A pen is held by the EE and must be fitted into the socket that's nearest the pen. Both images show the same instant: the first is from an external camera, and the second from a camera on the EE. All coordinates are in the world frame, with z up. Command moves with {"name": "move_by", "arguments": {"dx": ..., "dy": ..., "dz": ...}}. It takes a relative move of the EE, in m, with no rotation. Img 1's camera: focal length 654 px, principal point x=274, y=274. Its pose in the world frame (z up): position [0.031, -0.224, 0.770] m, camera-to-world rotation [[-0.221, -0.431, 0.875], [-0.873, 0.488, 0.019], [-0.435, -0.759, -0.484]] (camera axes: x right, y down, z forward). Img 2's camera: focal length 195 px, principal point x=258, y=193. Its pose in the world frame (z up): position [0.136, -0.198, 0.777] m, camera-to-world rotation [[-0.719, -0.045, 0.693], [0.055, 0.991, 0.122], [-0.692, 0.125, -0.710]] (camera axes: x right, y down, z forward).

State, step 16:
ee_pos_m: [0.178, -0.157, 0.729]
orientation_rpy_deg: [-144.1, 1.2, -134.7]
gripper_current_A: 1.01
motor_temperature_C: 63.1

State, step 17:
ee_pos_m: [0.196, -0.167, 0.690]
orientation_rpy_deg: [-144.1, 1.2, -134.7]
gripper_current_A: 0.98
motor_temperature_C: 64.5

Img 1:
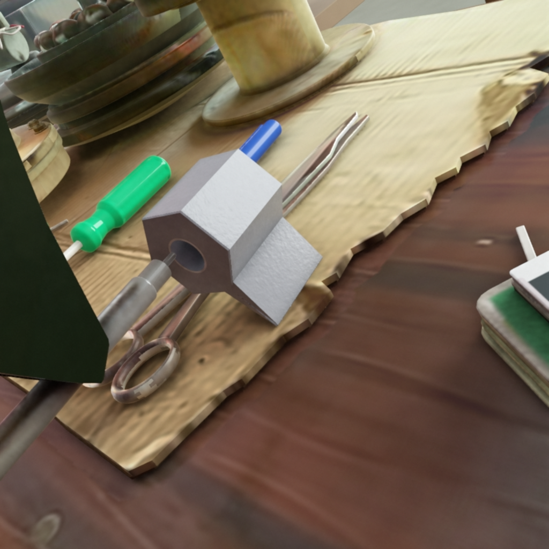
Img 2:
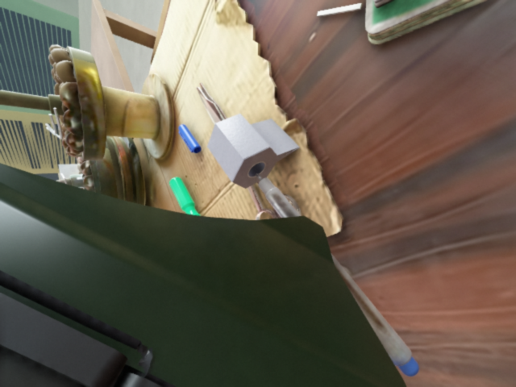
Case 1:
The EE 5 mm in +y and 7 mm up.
{"name": "move_by", "arguments": {"dx": 0.000, "dy": 0.005, "dz": 0.007}}

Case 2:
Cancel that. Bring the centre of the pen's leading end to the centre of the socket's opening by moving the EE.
{"name": "move_by", "arguments": {"dx": 0.004, "dy": -0.003, "dz": -0.005}}
